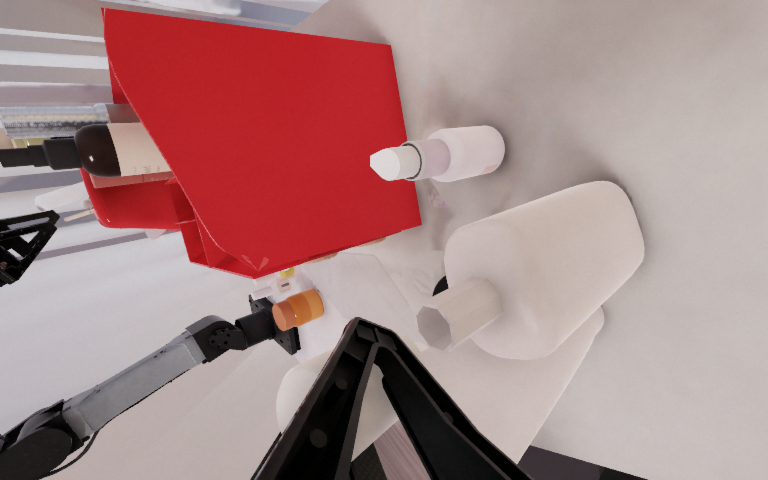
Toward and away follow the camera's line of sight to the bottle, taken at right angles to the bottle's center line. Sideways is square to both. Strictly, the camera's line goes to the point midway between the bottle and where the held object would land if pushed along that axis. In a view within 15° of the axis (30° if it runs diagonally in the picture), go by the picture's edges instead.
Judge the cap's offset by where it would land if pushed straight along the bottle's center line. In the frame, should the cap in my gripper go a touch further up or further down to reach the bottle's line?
up

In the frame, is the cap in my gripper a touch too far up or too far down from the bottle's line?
down

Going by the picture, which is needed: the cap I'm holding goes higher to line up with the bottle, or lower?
higher

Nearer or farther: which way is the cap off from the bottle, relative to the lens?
Nearer

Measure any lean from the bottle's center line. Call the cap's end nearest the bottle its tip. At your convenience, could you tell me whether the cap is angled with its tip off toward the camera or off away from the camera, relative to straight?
Away

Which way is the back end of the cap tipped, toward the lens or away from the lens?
Toward the lens
